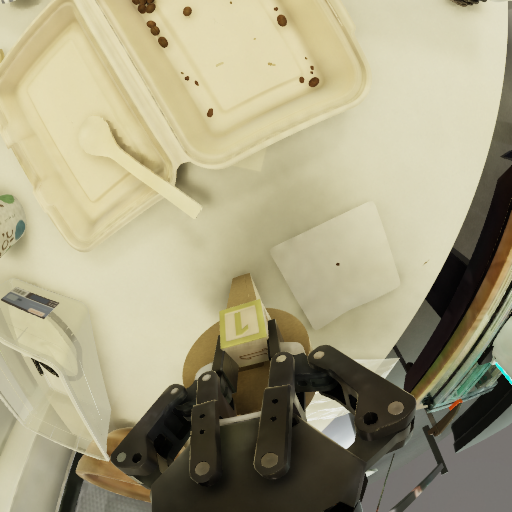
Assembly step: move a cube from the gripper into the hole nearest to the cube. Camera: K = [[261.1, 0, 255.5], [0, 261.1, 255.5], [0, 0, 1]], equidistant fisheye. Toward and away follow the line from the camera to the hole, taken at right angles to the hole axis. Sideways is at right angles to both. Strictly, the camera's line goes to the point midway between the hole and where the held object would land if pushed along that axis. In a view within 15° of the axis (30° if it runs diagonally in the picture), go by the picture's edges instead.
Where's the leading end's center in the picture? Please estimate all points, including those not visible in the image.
(256, 344)
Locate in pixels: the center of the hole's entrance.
(241, 353)
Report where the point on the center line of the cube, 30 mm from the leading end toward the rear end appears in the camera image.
(241, 322)
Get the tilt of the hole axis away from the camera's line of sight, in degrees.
45°
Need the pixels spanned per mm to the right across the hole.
1.4
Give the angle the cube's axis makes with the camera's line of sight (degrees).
34°
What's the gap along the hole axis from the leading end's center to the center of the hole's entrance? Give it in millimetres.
3.9 mm
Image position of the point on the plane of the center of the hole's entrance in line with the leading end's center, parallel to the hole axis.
(258, 348)
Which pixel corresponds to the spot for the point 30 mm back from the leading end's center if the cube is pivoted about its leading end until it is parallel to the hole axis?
(241, 315)
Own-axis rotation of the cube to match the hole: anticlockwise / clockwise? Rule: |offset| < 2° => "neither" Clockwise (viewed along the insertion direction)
neither
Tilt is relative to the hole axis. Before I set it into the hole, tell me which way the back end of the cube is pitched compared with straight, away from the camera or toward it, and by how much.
Toward the camera by 11°
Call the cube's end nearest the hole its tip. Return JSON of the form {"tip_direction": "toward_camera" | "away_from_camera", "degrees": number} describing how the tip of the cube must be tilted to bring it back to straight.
{"tip_direction": "toward_camera", "degrees": 11}
